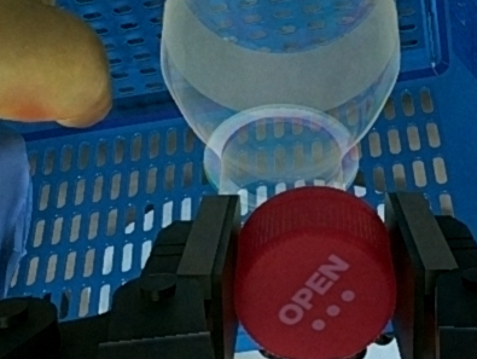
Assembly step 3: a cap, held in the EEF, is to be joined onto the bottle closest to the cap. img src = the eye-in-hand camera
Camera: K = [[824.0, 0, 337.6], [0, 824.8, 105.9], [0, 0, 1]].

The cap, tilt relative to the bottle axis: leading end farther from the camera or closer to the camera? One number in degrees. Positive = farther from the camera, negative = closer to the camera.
19.9
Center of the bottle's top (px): (281, 165)
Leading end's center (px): (313, 253)
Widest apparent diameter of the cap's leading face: 155 px
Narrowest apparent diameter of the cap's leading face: 131 px
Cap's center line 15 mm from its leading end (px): (315, 302)
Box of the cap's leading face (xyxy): [236, 185, 390, 316]
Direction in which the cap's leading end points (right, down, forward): [-0.05, -0.39, 0.92]
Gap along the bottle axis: 22.7 mm
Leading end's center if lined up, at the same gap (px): (281, 254)
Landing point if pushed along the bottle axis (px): (310, 164)
